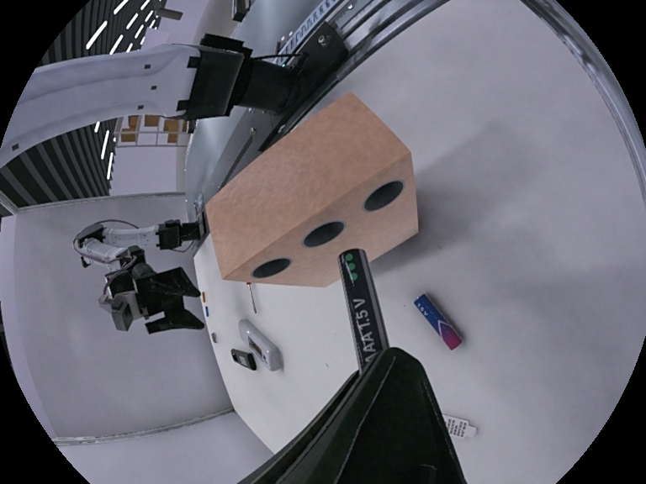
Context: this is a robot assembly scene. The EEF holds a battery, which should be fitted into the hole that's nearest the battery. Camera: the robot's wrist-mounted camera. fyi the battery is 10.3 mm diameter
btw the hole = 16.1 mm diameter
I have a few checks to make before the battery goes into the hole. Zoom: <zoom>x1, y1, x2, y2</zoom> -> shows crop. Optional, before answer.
<zoom>300, 140, 520, 360</zoom>
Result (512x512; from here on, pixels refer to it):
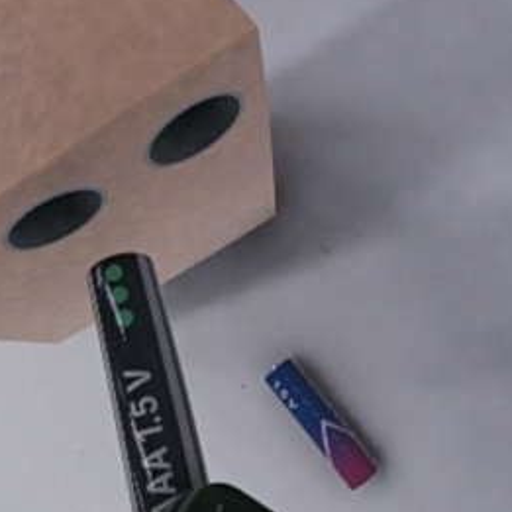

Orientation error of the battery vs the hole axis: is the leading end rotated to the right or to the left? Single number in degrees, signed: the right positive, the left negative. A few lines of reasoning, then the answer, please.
Leading end at [119, 267]
30 mm back along its center line: [164, 467]
If it were straight, that would be at [213, 449]
The difference has a component of 51.2 px to the left
At about 7.52 px/mm, that's 51.2 / 7.52 = 6.8 mm
Its tail end leans asin(6.8 / 30) = 13° that way, so its leading end points to the right
Answer: 13

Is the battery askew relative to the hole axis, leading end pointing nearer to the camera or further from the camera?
Further
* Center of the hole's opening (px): [55, 220]
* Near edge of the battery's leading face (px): [114, 251]
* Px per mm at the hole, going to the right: 6.4
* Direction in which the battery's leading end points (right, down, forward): [-0.14, -0.82, 0.55]

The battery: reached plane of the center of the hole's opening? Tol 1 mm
No
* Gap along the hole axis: 11.5 mm
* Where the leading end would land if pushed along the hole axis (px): [86, 205]
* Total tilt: 19 deg
